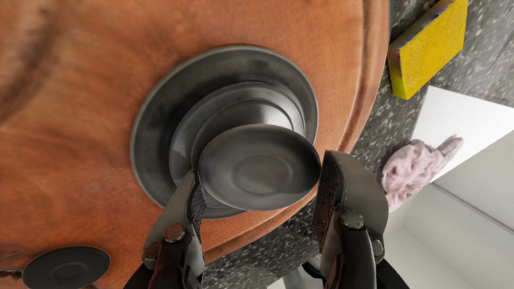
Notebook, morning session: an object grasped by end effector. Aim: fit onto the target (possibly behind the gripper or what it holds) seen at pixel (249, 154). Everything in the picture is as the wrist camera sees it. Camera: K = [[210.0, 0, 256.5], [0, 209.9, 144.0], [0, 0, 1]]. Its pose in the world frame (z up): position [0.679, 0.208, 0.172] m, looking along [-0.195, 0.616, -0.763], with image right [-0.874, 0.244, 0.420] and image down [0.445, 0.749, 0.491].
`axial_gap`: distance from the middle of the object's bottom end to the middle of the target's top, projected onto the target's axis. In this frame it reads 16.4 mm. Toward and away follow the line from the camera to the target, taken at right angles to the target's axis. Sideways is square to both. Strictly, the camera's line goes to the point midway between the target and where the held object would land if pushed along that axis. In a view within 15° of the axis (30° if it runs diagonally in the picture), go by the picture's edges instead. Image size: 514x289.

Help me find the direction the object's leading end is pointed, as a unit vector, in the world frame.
[-0.43, 0.01, -0.90]
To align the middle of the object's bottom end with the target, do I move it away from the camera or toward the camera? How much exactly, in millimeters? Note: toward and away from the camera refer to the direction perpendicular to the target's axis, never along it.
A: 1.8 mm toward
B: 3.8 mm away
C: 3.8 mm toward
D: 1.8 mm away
C
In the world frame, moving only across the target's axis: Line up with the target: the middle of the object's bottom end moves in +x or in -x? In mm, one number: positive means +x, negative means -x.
-1.1
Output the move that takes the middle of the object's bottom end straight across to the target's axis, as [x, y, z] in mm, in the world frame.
[-1.1, -4.1, 0.0]
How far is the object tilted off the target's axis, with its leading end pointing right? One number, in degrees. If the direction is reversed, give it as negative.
24.7
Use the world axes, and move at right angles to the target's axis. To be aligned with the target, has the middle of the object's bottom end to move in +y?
no
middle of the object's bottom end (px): (259, 173)
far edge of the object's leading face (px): (280, 205)
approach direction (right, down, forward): [-0.42, -0.49, 0.76]
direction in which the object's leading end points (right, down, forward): [0.00, -0.63, 0.78]
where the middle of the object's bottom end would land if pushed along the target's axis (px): (249, 159)
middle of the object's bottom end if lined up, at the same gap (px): (259, 168)
